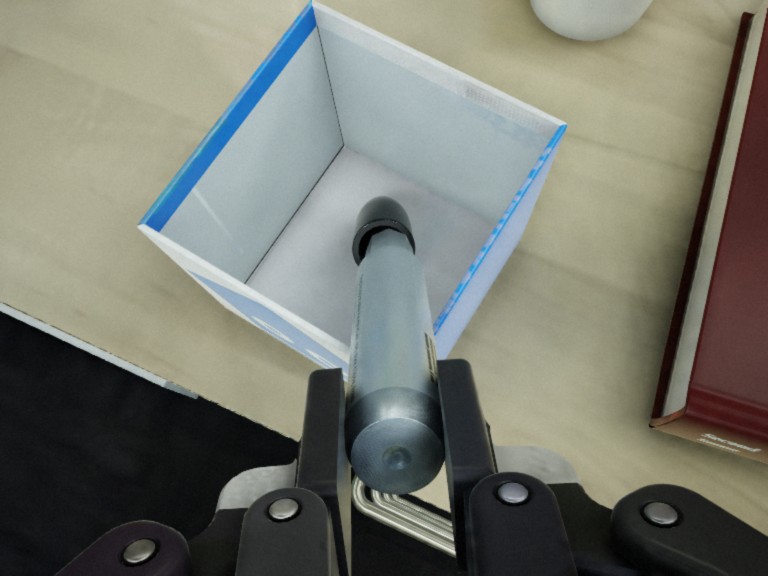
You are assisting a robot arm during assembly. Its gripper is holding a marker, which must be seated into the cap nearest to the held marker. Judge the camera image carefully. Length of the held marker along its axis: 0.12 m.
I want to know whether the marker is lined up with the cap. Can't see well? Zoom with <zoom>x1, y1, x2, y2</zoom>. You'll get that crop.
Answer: <zoom>310, 220, 430, 340</zoom>
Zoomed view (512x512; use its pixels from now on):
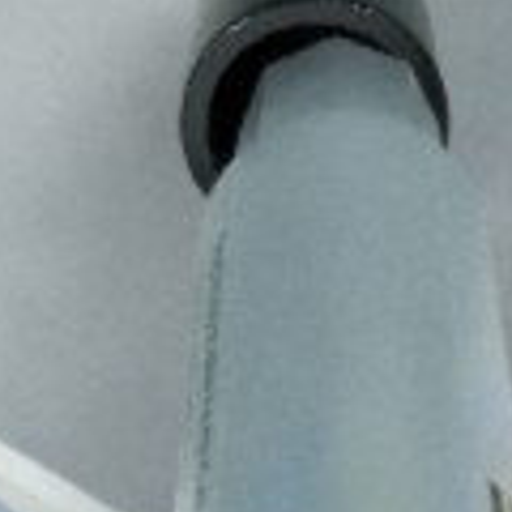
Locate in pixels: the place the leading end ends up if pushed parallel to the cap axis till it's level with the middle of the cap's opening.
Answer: (338, 130)
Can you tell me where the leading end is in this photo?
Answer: (338, 132)
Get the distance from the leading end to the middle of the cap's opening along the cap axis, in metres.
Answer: 0.0006
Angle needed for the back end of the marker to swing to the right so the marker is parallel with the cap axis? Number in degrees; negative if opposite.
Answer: 0.7
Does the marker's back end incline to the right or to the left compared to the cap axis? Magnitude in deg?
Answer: 0.7° left
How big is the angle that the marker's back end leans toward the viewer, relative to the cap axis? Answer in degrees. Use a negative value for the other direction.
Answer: -0.9
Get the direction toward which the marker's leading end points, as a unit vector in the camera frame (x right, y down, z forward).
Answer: [0.00, -0.38, 0.92]
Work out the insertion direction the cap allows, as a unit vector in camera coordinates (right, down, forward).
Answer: [-0.01, -0.37, 0.93]
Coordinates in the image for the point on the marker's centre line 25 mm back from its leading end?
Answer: (341, 244)
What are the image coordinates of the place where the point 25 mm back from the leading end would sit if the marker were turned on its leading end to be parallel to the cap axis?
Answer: (345, 239)
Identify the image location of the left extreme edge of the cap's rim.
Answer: (205, 133)
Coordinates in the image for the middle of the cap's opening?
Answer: (315, 128)
